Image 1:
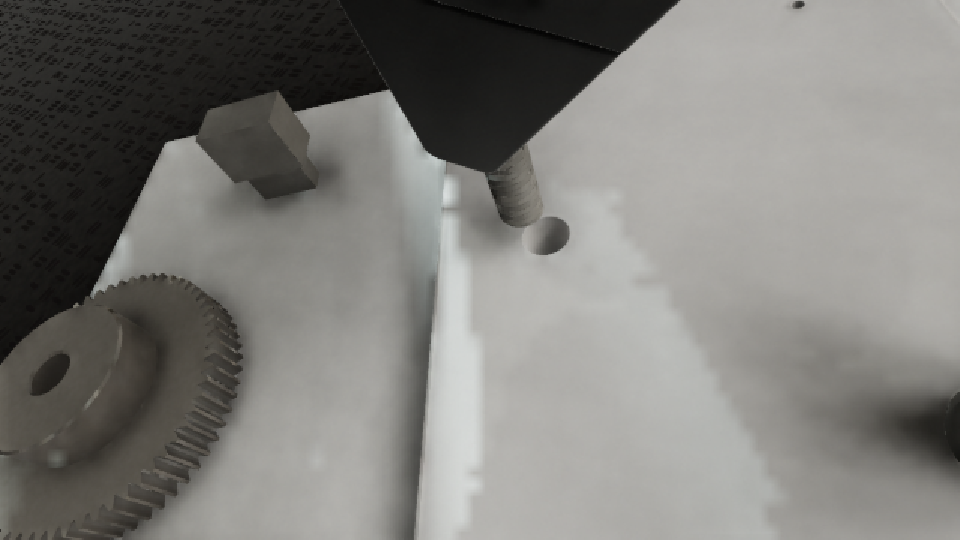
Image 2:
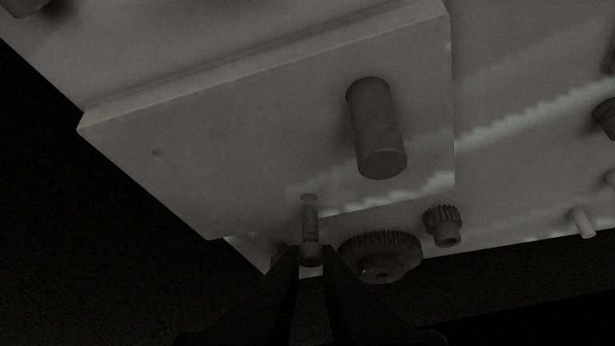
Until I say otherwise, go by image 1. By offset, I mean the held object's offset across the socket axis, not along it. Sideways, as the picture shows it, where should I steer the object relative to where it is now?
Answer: Further right
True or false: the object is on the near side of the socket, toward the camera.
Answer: False
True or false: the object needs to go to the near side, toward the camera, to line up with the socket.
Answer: True
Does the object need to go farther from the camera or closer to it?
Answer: Closer to the camera, by 1 mm.
